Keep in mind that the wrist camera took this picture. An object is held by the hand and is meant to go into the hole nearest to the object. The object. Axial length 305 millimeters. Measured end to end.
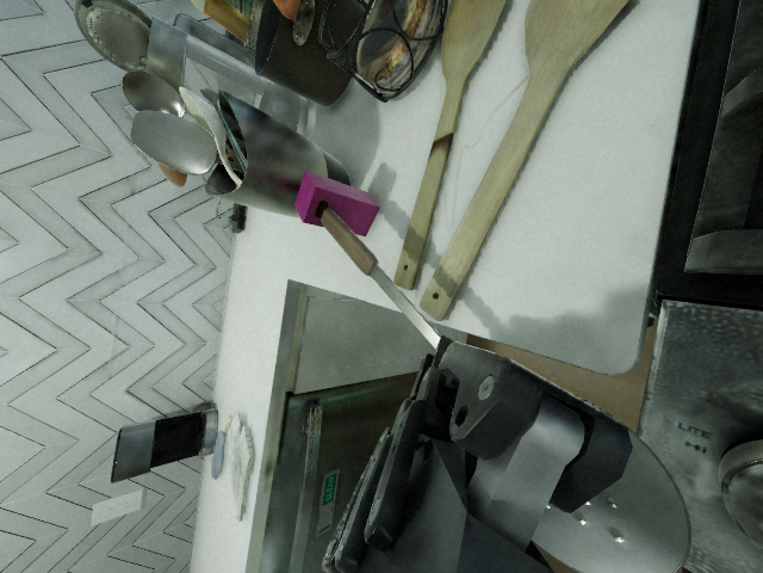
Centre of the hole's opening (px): (321, 209)
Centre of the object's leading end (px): (325, 214)
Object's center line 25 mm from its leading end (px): (335, 226)
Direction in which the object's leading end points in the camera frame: [-0.56, -0.64, 0.53]
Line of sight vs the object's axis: 37°
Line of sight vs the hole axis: 32°
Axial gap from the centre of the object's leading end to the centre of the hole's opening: 3.8 mm
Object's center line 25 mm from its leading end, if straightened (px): (332, 227)
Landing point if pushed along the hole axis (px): (323, 212)
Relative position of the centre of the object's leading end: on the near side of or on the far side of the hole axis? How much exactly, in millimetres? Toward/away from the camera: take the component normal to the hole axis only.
4.8 mm to the far side
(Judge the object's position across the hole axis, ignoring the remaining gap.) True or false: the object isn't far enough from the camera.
False
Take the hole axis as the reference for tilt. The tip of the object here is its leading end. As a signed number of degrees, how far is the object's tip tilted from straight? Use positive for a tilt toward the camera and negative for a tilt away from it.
+3°
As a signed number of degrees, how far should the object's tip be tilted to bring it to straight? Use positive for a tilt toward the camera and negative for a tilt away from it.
-3°
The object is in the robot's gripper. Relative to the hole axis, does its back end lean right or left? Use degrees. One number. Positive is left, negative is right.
-8
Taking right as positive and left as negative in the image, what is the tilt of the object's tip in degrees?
-8°
